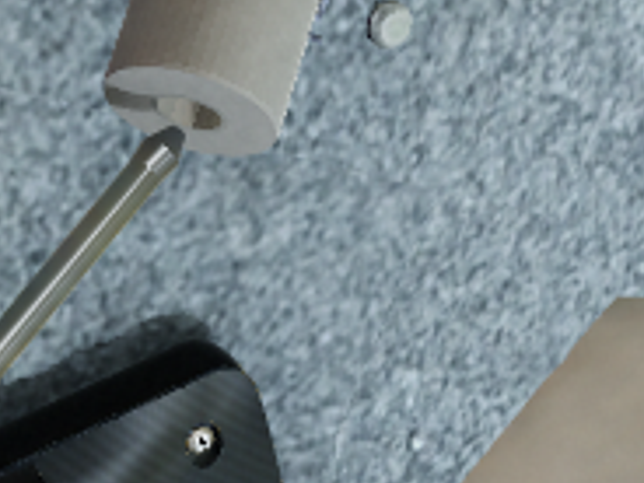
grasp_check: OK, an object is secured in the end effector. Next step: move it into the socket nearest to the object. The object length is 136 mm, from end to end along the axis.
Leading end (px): (177, 131)
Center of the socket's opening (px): (189, 113)
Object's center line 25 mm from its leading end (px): (31, 316)
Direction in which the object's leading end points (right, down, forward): [0.57, -0.75, 0.34]
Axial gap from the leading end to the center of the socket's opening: 2.4 mm
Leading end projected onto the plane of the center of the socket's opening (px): (184, 110)
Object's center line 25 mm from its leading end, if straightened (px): (106, 356)
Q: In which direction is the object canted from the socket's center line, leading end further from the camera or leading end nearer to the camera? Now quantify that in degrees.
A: Further, 2 degrees
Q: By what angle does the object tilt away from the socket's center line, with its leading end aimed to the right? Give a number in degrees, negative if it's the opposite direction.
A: 19
